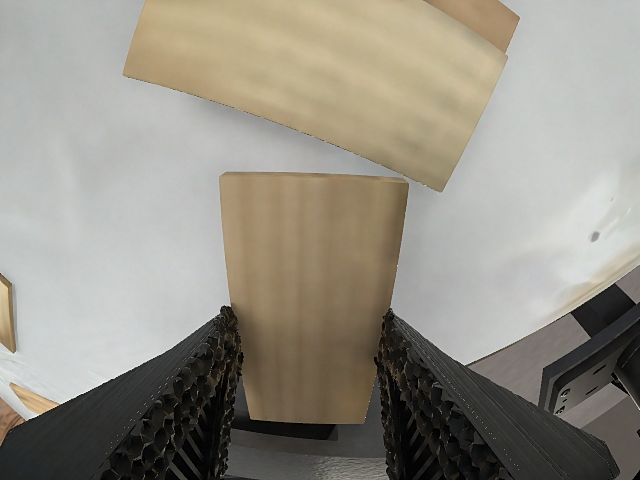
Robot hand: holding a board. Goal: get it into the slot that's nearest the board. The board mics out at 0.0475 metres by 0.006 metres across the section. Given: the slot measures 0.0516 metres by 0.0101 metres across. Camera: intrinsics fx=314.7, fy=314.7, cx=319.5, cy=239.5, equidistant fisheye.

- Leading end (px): [307, 418]
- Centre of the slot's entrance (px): [280, 426]
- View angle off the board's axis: 34°
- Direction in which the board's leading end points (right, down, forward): [-0.04, 0.91, 0.40]
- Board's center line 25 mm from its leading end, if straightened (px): [321, 385]
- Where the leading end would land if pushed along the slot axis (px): [302, 428]

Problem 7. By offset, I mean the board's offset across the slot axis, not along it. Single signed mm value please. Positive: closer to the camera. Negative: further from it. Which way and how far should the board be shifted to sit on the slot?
3.0

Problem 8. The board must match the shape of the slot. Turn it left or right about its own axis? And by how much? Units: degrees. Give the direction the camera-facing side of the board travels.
2° right

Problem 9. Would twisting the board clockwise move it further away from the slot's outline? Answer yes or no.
Yes

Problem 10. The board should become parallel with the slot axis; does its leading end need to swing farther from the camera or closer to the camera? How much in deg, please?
1° farther

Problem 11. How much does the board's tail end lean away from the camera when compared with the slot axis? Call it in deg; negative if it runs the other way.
+1

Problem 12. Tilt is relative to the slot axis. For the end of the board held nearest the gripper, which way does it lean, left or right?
left

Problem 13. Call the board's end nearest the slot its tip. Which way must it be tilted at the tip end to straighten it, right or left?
left

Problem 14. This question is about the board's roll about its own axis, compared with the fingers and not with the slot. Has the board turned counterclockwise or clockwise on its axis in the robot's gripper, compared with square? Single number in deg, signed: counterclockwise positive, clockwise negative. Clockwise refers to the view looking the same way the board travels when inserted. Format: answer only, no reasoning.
-1
